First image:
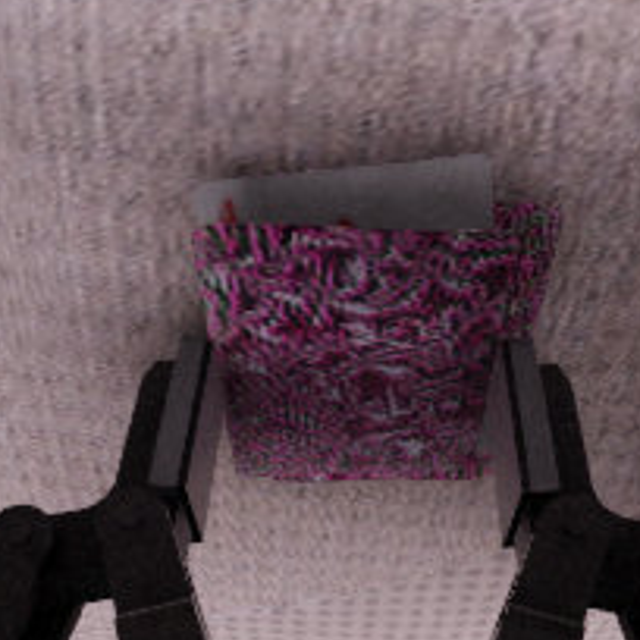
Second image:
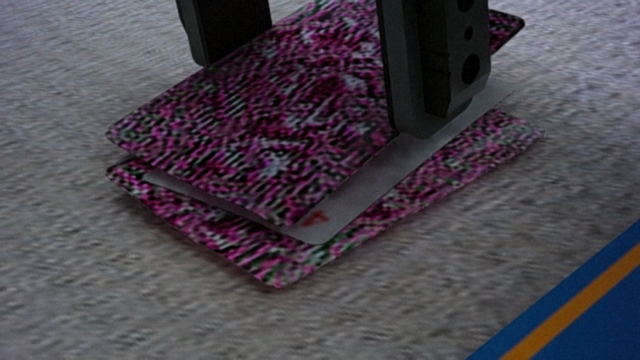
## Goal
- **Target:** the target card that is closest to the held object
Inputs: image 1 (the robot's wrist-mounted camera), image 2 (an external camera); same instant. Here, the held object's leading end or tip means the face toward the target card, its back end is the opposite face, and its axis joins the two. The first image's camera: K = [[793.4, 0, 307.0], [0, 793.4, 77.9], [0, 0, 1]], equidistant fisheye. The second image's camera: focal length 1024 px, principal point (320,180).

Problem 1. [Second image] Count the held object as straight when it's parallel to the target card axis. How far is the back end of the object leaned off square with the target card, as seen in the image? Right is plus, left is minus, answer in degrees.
-6°

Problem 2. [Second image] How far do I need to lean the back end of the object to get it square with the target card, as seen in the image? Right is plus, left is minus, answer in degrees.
6°

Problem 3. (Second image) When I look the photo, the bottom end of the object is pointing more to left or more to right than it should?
right

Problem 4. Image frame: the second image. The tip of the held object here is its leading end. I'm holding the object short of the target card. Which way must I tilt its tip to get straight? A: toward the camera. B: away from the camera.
A

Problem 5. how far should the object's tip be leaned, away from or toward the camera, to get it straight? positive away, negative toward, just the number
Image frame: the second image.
-8°

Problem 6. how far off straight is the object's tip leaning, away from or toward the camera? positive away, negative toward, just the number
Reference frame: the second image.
+8°
